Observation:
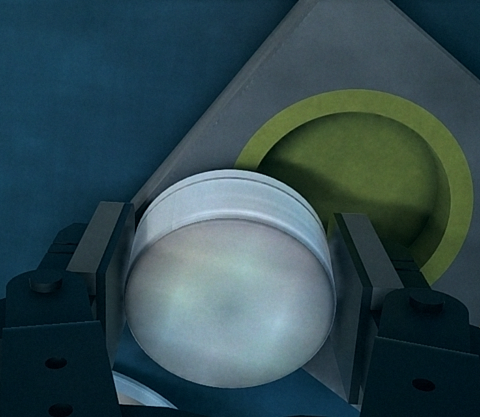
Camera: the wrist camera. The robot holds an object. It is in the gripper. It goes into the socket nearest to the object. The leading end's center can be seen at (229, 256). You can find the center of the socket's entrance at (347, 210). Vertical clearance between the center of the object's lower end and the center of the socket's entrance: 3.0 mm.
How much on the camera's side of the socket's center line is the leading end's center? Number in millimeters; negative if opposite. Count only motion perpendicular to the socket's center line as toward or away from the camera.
-4.8
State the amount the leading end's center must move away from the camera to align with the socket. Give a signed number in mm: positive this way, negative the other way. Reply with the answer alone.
-4.8
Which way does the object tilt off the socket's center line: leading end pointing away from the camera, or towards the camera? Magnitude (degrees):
towards, 7.6°
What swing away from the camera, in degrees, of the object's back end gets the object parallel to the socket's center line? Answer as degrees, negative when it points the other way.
-7.6
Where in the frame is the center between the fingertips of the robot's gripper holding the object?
(229, 260)
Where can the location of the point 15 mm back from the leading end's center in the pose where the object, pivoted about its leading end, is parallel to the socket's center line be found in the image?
(229, 289)
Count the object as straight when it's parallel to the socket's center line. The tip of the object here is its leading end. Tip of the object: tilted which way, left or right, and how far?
1.8° to the right
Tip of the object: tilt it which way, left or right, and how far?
1.8° to the left
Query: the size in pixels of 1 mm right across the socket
4.9
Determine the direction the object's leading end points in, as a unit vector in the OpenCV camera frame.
[0.07, -0.48, 0.87]
